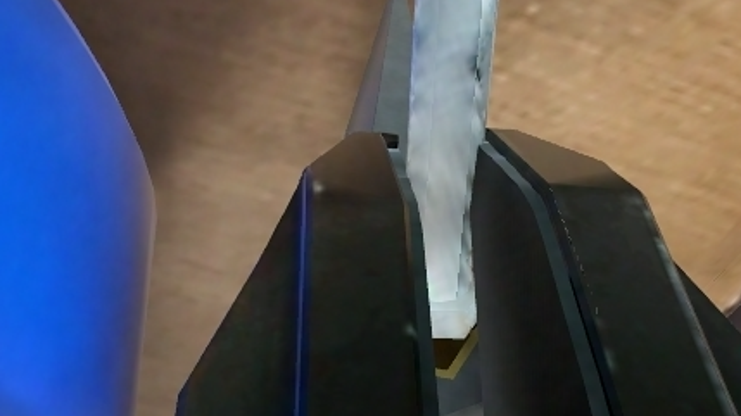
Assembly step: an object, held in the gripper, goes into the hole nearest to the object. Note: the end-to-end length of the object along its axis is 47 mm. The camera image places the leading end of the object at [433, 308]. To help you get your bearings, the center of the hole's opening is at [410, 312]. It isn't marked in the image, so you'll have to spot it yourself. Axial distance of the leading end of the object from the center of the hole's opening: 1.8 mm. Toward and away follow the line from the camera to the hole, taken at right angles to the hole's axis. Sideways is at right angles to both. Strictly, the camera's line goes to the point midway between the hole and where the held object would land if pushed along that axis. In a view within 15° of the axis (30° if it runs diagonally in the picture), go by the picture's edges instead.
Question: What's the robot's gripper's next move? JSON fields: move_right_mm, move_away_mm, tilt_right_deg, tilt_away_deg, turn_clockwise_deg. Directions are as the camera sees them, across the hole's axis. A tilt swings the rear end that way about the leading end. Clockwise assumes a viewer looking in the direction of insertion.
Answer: {"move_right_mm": -2.1, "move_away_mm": -0.4, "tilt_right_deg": 15, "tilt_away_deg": -4, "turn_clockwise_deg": 0}
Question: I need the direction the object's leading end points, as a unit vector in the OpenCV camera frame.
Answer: [0.00, 0.86, 0.52]
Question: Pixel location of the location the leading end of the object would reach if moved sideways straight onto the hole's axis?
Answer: [414, 302]
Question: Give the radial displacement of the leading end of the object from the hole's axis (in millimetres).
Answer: 2 mm
